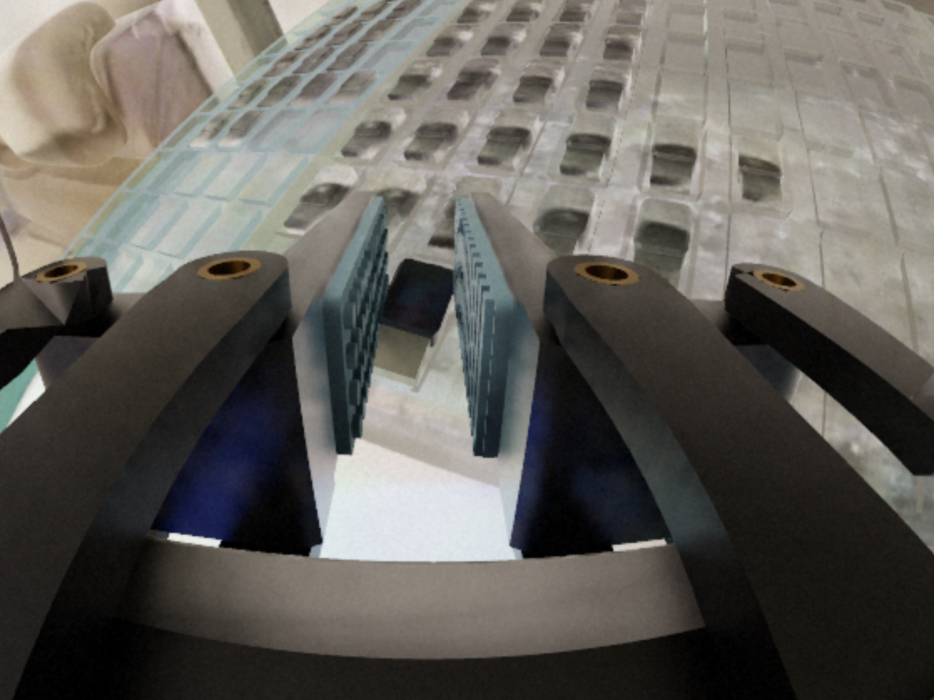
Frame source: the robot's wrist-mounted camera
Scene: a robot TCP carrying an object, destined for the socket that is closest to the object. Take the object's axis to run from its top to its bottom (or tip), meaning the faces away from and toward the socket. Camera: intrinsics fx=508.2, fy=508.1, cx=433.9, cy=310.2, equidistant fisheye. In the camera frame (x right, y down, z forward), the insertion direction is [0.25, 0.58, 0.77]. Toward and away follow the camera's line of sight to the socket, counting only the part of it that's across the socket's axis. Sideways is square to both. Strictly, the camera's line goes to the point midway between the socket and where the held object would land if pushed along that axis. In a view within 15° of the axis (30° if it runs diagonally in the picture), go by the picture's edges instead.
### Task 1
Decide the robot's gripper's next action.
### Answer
Tilt the object's top 12 deg left and 11 deg away from the camera, pivoting on its bottom. Twist it 6 deg clockwise, as seen from its top. Shift the object 0.0060 m away from the camera. Then push it straight in.
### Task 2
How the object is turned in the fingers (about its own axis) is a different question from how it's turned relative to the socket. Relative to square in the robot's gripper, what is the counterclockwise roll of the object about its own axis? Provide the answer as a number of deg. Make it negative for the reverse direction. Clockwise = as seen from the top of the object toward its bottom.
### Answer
-18
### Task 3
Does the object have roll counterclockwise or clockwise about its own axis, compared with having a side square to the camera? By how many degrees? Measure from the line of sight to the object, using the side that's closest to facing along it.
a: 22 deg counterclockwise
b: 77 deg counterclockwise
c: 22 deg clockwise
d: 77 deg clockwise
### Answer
c
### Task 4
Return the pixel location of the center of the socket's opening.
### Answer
(408, 321)
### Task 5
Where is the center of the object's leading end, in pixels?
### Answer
(411, 327)
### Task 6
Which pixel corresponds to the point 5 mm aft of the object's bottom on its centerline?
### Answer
(411, 316)
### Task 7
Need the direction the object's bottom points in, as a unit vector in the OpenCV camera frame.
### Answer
[-0.01, 0.52, 0.85]
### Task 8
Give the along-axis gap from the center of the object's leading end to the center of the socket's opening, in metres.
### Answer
0.0049 m
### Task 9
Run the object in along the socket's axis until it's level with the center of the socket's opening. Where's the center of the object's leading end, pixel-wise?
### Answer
(417, 338)
